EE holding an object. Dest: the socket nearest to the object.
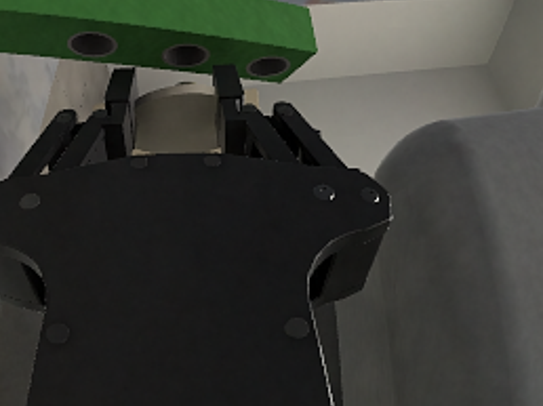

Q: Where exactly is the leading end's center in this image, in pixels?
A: [186, 86]
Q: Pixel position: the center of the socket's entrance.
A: [185, 56]
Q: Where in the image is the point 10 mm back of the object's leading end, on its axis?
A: [187, 111]
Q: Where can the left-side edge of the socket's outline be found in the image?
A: [164, 56]
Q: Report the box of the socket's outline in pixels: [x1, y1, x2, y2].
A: [164, 45, 206, 65]
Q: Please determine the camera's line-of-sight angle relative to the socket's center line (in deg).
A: 61
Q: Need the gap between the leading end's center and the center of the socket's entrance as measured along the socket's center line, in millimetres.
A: 12.1
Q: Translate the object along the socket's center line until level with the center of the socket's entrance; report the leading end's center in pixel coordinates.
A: [185, 56]
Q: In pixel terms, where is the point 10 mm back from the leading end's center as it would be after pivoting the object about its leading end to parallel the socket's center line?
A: [187, 112]
